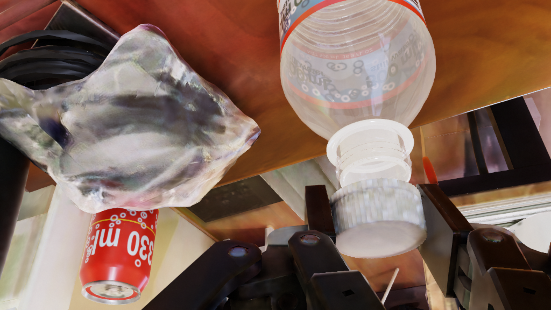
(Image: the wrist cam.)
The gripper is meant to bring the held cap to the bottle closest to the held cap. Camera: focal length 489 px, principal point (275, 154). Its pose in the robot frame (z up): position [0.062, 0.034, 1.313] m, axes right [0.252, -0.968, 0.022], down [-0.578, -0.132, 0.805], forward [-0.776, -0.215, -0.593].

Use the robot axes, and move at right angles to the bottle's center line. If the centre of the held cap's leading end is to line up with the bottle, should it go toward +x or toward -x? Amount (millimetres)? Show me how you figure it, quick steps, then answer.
Move to the right ≈ 1.8 mm, along [0.48, -0.88, 0.00]
Move away from the viewer ≈ 5.2 mm, along [-0.88, -0.48, 0.00]
x: 1.8 × 0.48 + 5.2 × -0.88 = -3.7 mm
So: -x, 3.7 mm

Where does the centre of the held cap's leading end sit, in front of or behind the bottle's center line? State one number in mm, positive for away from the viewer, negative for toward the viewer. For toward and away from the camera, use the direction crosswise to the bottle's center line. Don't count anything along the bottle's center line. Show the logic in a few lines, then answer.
Leading end at (373, 200), bottle at (375, 179)
Gap along the axis ≈ 11.4 mm
Pushed straight on, it lands at (368, 172)
Its miss has a component of 8.1 px toward the viewer
Scale that way ≈ 1.55 px/mm
Offset = 8.1 / 1.55 = 5.2 mm
So: -5.2

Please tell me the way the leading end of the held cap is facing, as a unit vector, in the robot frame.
[0.03, 0.01, -1.00]

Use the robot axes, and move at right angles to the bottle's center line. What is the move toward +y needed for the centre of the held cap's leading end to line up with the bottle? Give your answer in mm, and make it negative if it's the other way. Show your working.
Move to the right ≈ 1.8 mm, along [0.48, -0.88, 0.00]
Move away from the viewer ≈ 5.2 mm, along [-0.88, -0.48, 0.00]
y: 1.8 × -0.88 + 5.2 × -0.48 = -4.1 mm
So: -4.1

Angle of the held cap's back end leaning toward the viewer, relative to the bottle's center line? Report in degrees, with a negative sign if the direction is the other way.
-2

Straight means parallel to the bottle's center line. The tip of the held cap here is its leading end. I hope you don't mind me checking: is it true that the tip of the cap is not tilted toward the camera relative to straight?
No

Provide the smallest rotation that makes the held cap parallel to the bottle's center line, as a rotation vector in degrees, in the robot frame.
[-1, 2, 0]

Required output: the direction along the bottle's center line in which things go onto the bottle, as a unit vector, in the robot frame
[0.00, 0.00, -1.00]
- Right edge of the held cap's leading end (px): (420, 194)
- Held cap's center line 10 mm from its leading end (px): (377, 228)
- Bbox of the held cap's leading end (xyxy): [327, 176, 420, 221]
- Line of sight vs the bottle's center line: 58 degrees
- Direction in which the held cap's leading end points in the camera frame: [-0.03, -0.82, 0.57]
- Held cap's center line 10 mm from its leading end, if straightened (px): (377, 227)
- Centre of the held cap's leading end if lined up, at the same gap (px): (380, 207)
